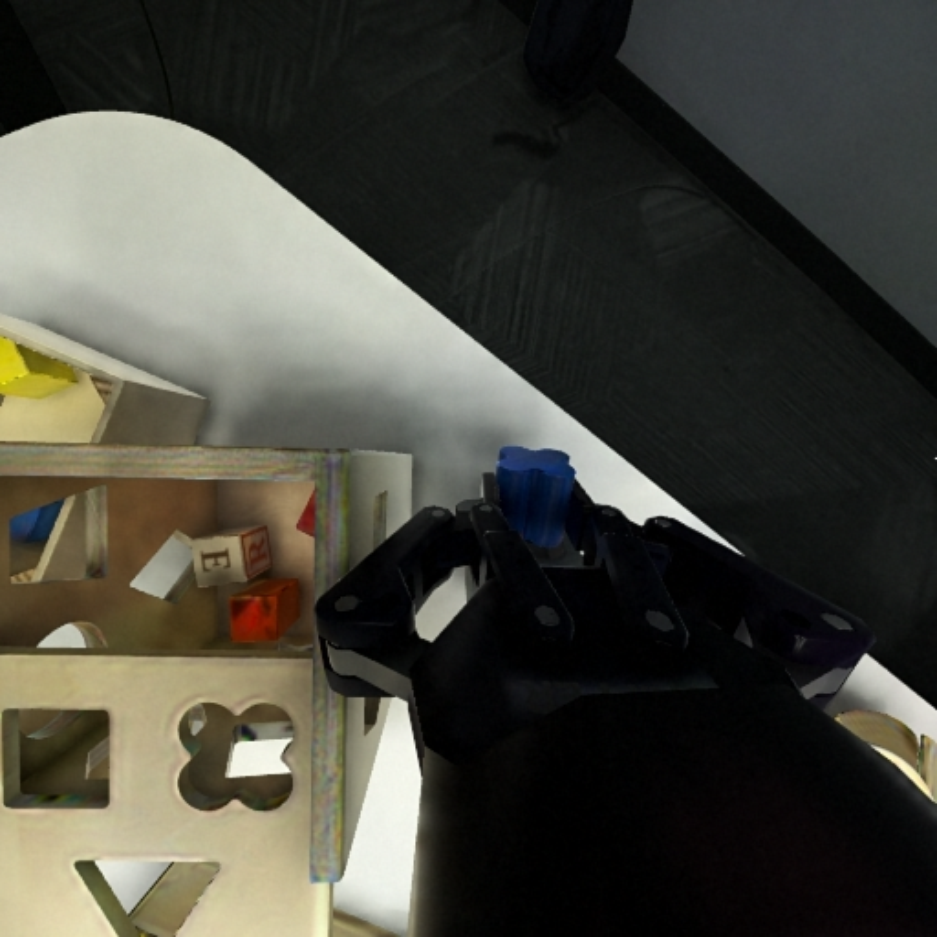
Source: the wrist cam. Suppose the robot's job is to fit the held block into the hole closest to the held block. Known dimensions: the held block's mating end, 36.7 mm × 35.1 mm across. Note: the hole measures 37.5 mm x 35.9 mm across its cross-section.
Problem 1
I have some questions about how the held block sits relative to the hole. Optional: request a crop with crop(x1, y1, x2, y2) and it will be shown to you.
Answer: crop(400, 390, 590, 580)
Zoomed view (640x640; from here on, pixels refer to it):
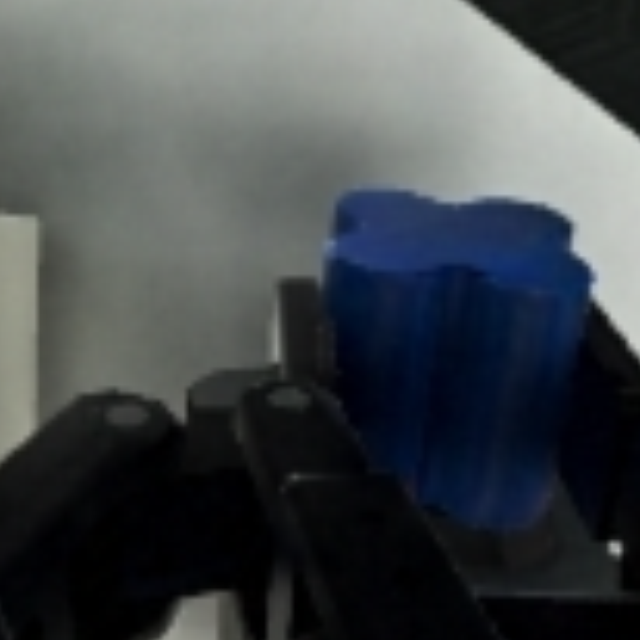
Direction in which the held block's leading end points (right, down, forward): [-0.04, 0.91, 0.40]
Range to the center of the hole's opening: 18.4 cm
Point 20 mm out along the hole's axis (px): (433, 390)
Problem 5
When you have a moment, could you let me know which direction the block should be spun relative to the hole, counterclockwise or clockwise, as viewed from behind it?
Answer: Counterclockwise
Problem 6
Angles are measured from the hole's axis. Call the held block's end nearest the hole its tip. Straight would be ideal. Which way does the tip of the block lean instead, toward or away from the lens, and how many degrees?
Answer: Toward the lens, 4°
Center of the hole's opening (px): (419, 491)
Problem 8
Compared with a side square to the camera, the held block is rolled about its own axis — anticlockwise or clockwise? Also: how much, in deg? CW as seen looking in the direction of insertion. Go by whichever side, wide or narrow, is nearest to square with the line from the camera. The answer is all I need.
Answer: Anticlockwise, 5°
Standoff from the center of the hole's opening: 7 mm
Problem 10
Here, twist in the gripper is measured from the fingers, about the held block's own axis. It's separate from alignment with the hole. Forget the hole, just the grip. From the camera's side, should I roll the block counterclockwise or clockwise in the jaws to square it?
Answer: counterclockwise
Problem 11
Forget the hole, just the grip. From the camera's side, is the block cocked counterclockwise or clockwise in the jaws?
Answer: clockwise
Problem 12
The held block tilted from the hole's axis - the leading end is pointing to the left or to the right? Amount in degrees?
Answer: Right, 1°
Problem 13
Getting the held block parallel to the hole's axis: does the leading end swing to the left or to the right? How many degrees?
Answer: Left, 1°
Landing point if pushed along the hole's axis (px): (419, 492)
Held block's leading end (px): (423, 459)
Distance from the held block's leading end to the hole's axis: 0 mm
